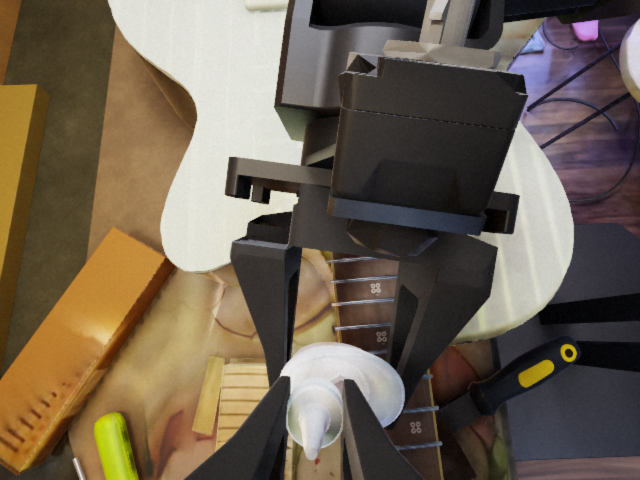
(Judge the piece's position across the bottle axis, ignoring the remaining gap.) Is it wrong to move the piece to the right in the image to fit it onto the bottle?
No
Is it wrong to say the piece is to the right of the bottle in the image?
Yes
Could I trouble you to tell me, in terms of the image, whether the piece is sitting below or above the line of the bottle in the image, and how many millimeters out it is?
Below, 2.1 mm
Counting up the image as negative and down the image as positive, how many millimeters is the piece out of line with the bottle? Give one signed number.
+2.1 mm
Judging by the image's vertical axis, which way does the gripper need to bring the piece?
Up
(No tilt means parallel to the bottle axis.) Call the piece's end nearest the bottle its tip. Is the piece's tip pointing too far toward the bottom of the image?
No
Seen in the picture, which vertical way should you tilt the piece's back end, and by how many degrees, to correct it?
Up, 4°
